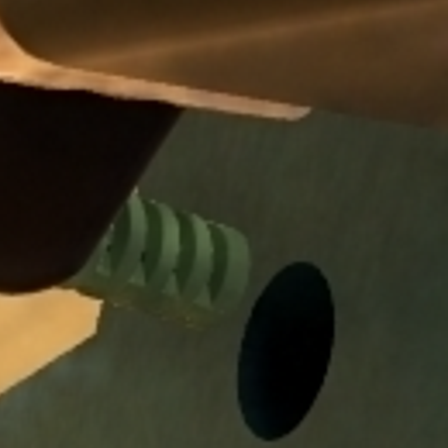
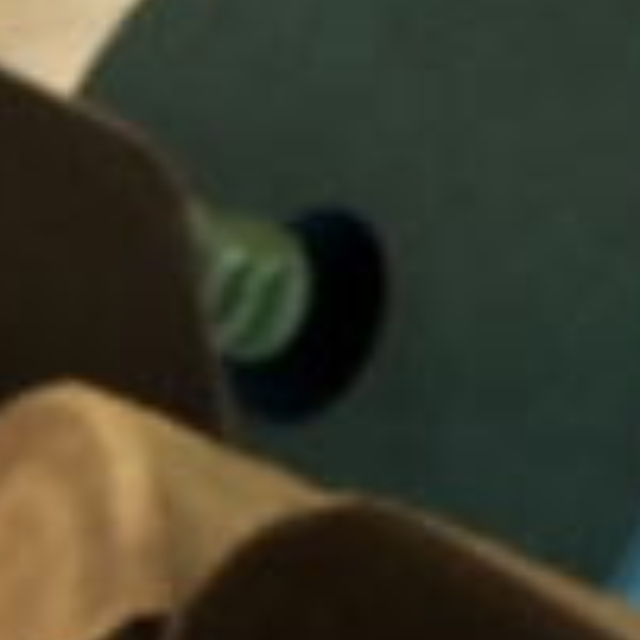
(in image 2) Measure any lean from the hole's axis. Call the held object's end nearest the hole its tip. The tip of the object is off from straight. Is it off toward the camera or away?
away
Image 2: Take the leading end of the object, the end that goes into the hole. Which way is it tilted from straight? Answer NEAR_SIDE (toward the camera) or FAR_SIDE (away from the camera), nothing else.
FAR_SIDE
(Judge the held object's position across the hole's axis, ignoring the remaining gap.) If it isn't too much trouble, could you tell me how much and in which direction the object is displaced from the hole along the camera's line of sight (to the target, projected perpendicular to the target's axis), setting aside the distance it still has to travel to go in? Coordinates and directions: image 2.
3 mm toward the camera
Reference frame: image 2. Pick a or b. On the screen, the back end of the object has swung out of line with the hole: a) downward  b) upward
a
